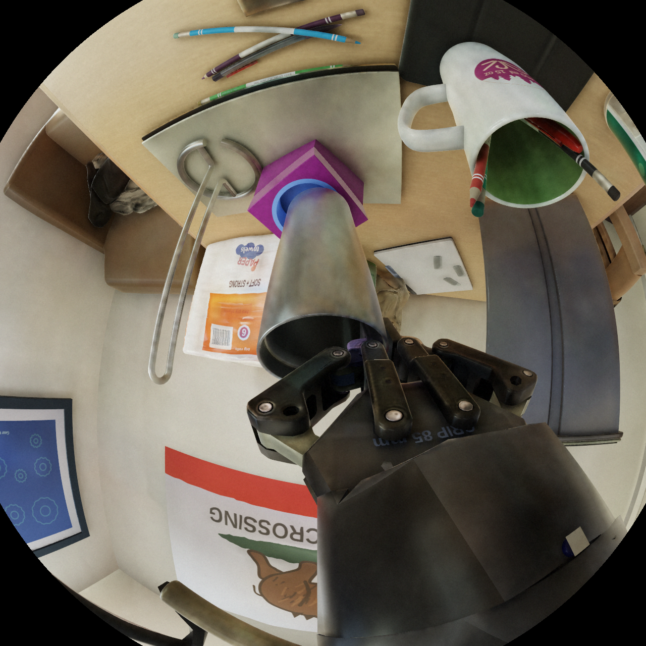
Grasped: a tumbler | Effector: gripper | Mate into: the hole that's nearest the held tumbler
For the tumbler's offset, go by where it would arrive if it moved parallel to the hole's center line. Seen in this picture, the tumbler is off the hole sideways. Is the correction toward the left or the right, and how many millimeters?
Toward the left, 13 mm

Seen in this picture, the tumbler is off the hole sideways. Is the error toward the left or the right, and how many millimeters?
Toward the right, 13 mm

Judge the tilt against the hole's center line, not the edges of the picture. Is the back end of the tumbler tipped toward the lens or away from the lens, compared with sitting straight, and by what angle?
Toward the lens, 2°
